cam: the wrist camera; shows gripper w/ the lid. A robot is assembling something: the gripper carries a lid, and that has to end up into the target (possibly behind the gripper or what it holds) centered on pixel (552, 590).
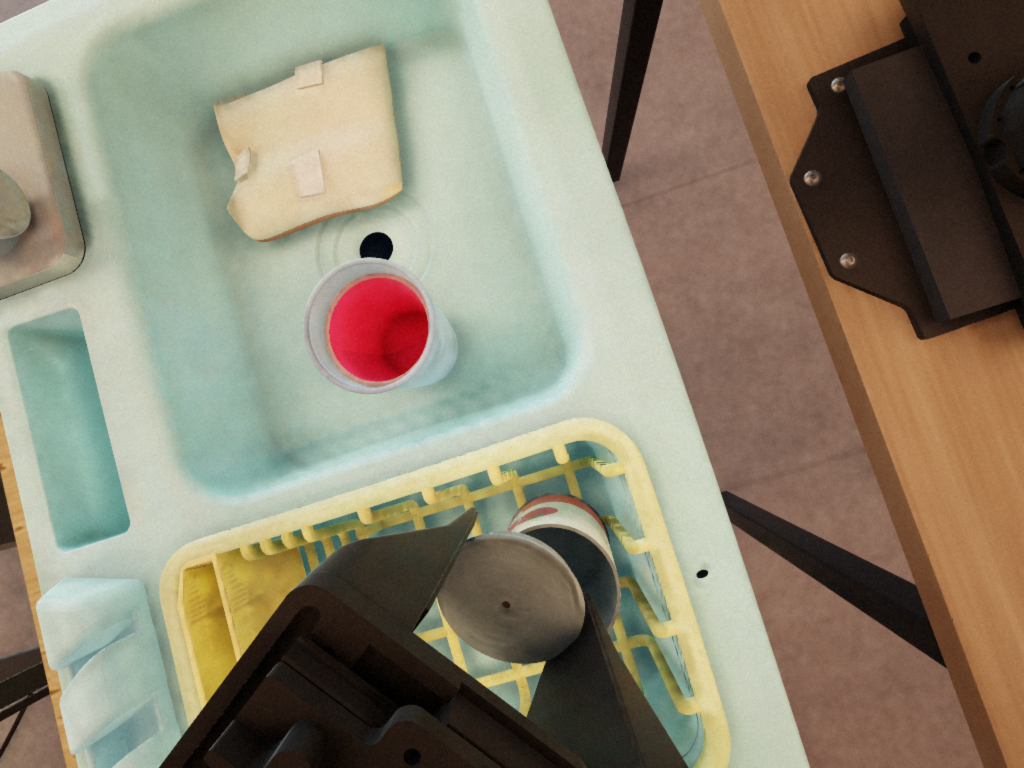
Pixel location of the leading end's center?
(512, 587)
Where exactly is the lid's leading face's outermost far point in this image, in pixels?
(506, 638)
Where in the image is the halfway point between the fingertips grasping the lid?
(523, 567)
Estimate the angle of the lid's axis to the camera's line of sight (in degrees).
41.7
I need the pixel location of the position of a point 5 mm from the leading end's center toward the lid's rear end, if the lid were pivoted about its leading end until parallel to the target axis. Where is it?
(510, 593)
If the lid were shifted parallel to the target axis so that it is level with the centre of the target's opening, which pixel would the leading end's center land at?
(515, 576)
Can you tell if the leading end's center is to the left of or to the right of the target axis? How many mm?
12.9 mm left
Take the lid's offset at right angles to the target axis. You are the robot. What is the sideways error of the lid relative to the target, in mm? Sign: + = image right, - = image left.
-12.9 mm
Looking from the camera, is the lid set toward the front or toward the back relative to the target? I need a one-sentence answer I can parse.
It is set toward the front.
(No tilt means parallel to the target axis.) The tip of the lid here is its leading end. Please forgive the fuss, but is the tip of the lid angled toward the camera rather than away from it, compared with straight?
Yes
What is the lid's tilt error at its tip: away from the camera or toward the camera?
The tip is off by 21.1° toward the camera.
